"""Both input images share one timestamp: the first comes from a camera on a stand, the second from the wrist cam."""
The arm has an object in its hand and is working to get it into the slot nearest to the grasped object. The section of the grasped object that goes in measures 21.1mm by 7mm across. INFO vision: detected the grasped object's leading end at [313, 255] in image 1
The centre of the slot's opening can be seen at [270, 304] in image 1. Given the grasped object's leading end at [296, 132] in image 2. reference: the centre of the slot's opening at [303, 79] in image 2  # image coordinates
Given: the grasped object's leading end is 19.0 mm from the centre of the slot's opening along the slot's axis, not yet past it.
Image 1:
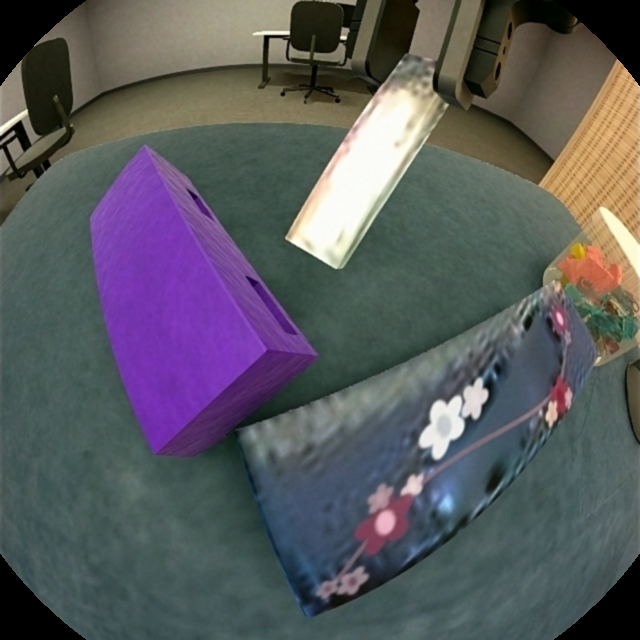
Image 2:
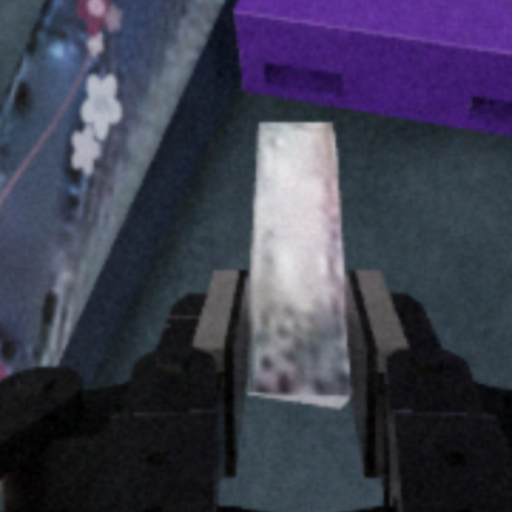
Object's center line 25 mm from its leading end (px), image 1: [357, 183]
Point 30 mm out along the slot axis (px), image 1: [347, 235]
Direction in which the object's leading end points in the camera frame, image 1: [-0.50, 0.83, 0.25]
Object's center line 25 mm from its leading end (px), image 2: [296, 197]
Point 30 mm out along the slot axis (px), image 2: [278, 162]
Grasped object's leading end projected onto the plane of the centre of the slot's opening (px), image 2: [311, 80]
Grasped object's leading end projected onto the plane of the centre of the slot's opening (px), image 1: [266, 298]
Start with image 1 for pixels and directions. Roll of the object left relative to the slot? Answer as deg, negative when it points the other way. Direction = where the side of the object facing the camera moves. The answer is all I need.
-1
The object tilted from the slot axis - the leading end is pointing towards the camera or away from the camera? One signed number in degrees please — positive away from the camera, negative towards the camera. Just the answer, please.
+5
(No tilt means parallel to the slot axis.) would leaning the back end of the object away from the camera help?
yes
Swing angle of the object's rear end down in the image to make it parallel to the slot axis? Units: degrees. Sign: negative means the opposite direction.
+18
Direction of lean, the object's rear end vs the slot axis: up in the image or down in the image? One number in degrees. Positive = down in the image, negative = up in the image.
-18
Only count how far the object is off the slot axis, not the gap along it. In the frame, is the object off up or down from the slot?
up
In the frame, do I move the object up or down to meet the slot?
down
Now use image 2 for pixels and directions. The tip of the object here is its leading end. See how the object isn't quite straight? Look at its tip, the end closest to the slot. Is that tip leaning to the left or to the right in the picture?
Left
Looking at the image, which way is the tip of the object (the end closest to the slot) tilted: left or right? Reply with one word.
left
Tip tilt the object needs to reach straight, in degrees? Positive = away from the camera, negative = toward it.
-15°
